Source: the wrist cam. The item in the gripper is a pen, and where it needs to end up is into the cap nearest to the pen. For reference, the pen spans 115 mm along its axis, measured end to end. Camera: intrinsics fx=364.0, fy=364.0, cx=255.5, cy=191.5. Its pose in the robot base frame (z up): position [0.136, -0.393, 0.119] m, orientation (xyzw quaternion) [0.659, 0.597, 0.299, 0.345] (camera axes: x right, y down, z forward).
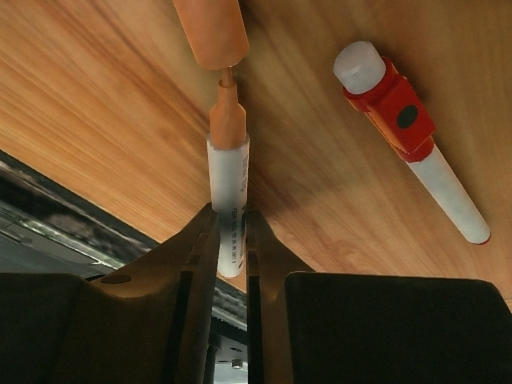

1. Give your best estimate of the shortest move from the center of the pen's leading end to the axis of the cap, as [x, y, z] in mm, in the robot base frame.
[0.0, 0.4, 2.1]

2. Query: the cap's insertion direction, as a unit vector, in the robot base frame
[-0.99, -0.10, 0.00]
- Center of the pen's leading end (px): (227, 65)
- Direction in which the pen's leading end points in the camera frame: [0.05, -0.60, -0.79]
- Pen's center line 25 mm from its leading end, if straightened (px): (249, 136)
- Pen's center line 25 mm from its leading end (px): (228, 139)
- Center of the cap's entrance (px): (222, 54)
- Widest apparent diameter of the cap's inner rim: 47 px
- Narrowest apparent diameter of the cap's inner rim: 26 px

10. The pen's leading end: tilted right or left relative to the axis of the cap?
Right

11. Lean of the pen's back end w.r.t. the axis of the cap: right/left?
Left
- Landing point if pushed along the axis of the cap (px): (221, 49)

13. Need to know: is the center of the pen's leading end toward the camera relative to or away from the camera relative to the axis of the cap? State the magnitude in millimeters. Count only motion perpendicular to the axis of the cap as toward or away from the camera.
2.1 mm away

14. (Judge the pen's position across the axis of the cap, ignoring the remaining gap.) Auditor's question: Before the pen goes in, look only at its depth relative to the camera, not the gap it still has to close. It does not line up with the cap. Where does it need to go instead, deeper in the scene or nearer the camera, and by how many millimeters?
Nearer the camera, 2.1 mm

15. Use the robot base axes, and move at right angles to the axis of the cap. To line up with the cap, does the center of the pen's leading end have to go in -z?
No

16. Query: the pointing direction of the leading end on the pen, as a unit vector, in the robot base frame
[-0.99, 0.16, -0.03]
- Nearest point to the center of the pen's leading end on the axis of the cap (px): (228, 70)
